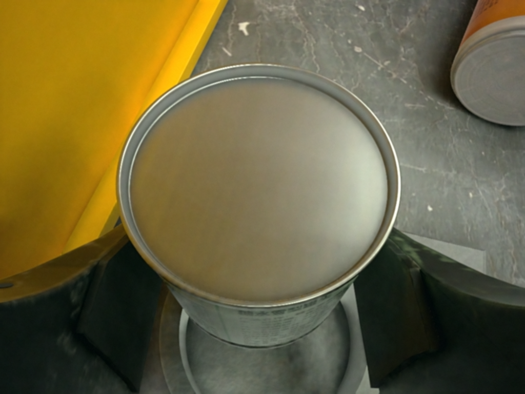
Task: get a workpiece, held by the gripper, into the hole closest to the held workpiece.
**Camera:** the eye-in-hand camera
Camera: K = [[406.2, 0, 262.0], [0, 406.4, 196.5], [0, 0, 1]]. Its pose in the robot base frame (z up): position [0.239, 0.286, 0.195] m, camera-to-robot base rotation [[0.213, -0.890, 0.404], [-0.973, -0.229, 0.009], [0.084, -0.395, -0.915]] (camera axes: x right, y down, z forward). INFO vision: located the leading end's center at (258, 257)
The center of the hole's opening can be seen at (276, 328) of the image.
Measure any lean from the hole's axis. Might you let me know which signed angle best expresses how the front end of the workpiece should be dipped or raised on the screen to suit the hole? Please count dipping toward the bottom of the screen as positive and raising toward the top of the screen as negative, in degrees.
-4°

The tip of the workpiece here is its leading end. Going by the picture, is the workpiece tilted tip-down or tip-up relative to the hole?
tip-down

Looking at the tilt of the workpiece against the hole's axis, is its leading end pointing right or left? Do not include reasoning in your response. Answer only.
right

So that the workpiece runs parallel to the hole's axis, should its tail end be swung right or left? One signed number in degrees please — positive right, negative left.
4

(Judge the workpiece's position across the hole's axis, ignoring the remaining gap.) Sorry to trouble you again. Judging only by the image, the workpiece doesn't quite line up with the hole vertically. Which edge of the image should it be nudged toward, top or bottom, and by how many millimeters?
Bottom, 25.2 mm

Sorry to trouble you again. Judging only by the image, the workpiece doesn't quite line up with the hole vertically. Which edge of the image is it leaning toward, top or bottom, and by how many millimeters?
Top, 25.2 mm

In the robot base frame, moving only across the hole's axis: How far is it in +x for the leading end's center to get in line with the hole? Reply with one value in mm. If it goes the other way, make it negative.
-23.1

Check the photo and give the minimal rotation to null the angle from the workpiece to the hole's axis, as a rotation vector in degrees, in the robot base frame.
[5, -3, 0]

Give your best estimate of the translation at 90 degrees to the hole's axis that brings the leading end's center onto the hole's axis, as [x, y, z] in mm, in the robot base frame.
[-23.1, -12.3, 0.0]

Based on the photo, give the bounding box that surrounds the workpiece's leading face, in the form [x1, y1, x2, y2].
[170, 181, 346, 348]

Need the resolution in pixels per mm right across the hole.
2.7

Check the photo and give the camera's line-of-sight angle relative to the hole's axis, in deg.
9°

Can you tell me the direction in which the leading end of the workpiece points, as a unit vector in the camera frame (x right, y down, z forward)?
[-0.01, 0.47, 0.88]

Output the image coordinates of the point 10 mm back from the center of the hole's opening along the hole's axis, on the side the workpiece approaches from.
(279, 325)

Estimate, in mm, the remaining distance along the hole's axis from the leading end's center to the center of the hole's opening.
Can't tell exactly from nearly end-on: about 0 to 10 mm. A side view would help.

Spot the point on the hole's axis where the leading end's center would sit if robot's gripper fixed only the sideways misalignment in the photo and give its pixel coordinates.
(278, 326)

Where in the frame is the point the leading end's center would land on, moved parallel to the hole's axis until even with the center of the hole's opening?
(257, 261)

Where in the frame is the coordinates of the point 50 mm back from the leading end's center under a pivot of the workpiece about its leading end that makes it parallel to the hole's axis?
(273, 208)
